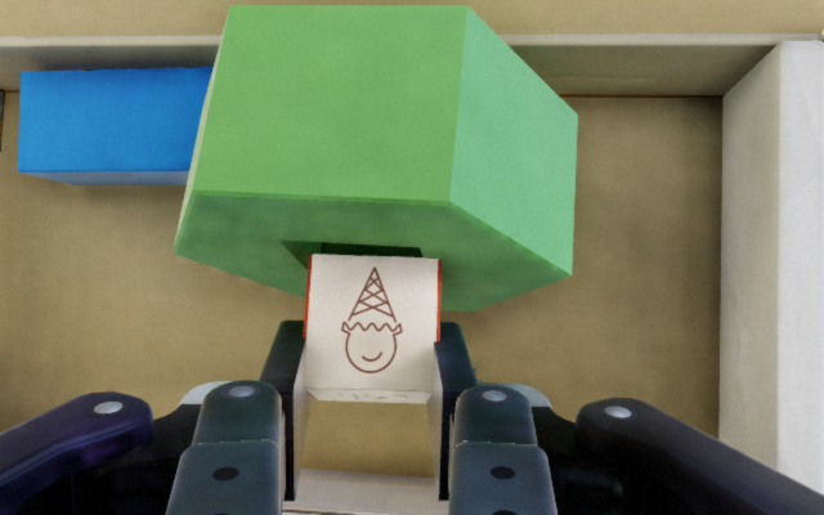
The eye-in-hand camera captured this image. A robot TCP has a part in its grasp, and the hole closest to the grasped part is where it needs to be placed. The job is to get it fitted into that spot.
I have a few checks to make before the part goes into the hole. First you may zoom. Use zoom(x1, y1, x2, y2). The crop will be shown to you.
zoom(140, 110, 500, 470)
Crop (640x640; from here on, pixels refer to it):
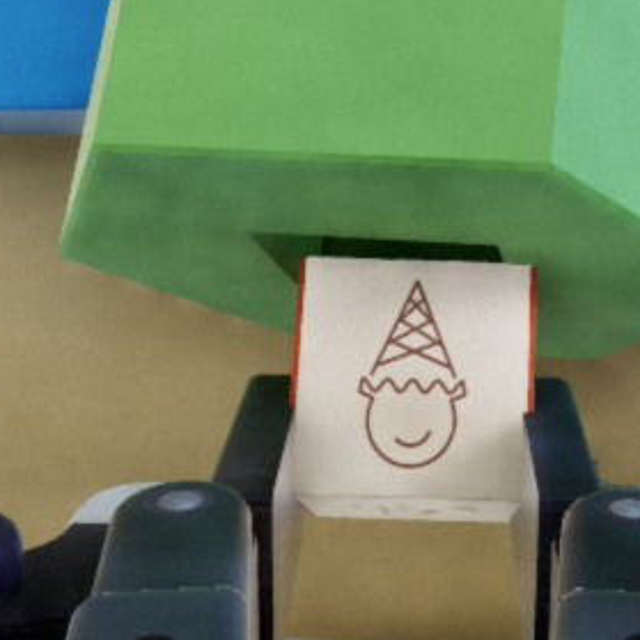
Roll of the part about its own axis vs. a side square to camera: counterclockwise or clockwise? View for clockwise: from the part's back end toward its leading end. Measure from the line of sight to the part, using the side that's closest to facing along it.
counterclockwise
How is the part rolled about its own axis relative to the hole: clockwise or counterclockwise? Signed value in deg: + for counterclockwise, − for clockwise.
-9
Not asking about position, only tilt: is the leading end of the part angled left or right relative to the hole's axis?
left
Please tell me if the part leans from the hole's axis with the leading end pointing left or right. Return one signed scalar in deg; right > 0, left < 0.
-4
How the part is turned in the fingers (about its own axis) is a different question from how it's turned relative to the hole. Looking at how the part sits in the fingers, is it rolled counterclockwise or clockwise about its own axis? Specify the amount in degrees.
counterclockwise, 2 degrees
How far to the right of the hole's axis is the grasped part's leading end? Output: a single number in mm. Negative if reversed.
3.4
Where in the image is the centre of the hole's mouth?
(396, 277)
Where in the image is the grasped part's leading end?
(422, 290)
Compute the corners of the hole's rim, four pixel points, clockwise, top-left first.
(245, 231), (497, 245), (526, 316), (314, 302)
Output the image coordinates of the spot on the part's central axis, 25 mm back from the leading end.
(413, 488)
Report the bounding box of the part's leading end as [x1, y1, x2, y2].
[300, 255, 537, 320]
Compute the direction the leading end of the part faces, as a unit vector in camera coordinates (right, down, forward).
[0.03, -0.96, 0.28]
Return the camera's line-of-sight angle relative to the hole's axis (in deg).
74 degrees
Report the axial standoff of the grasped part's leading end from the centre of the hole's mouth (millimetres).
1.4 mm
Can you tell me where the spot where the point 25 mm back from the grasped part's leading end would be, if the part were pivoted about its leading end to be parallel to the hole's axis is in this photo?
(398, 487)
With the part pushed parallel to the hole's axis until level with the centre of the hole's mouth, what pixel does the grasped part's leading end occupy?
(423, 280)
